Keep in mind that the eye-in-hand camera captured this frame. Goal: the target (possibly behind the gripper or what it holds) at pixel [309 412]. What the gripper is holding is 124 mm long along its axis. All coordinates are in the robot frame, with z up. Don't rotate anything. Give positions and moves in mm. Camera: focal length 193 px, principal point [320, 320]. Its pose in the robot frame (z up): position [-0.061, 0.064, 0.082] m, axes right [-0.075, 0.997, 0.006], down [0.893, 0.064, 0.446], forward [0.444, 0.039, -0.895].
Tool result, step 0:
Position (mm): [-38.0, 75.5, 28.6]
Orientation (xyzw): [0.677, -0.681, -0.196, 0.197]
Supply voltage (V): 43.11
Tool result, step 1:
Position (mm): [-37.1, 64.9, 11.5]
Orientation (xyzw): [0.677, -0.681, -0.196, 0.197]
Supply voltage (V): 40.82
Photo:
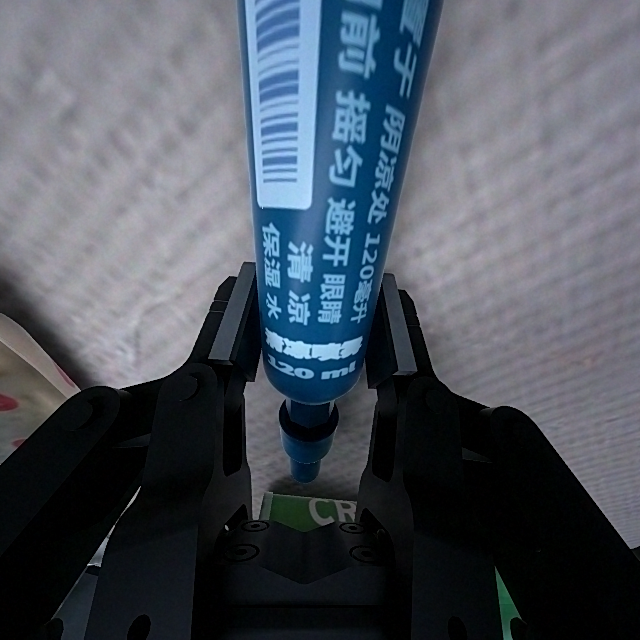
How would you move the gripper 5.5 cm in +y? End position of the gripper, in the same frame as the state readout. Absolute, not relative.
[-37.1, 119.9, 11.5]
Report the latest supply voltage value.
40.82 V
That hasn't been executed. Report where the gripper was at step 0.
[-38.0, 75.5, 28.6]
